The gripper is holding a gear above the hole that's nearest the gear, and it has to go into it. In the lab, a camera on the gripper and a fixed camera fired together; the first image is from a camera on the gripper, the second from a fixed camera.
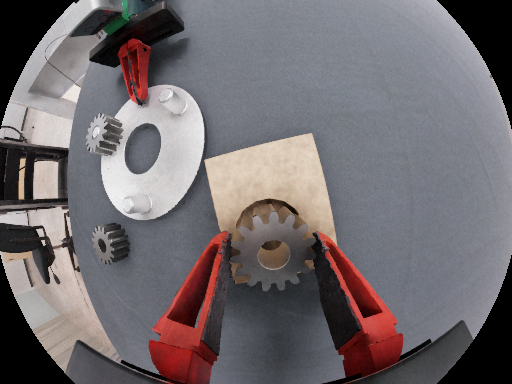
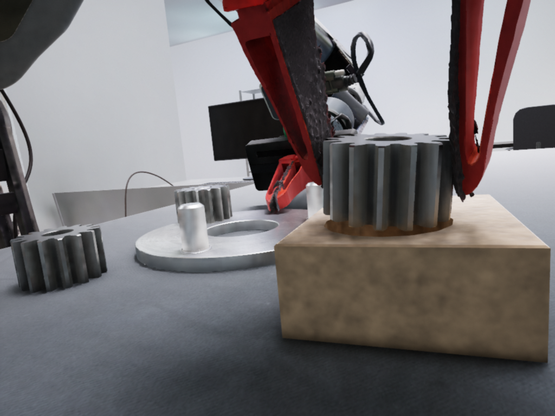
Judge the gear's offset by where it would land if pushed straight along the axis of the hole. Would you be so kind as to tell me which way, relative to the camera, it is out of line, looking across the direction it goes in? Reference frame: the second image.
Toward the camera

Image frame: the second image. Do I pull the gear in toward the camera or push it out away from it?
Push it out away from the camera, 2.3 mm.

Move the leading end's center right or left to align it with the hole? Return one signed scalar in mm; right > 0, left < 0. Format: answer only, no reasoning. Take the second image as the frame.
+0.3

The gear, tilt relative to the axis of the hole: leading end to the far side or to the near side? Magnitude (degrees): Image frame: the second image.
Far side, 5.4 deg

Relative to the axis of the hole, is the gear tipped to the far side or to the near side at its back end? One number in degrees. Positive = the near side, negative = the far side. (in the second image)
+5.4

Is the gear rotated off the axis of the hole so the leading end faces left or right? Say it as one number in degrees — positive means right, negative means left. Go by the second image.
-4.2
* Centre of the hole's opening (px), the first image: (269, 233)
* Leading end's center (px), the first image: (270, 238)
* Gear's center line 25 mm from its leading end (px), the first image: (273, 255)
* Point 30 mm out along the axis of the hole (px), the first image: (267, 248)
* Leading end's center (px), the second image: (384, 212)
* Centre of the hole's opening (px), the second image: (386, 221)
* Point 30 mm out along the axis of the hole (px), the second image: (382, 135)
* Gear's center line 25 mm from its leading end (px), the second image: (387, 139)
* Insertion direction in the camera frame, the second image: [0.09, 0.98, 0.16]
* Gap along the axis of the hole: 3.9 mm
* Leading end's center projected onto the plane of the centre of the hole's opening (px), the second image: (385, 222)
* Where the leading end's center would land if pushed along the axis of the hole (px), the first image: (270, 237)

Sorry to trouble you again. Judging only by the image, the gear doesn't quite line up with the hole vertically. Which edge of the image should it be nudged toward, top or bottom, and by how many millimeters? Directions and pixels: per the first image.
Top, 2.2 mm

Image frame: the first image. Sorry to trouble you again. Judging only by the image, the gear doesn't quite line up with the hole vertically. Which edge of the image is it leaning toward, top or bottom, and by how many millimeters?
Bottom, 2.2 mm
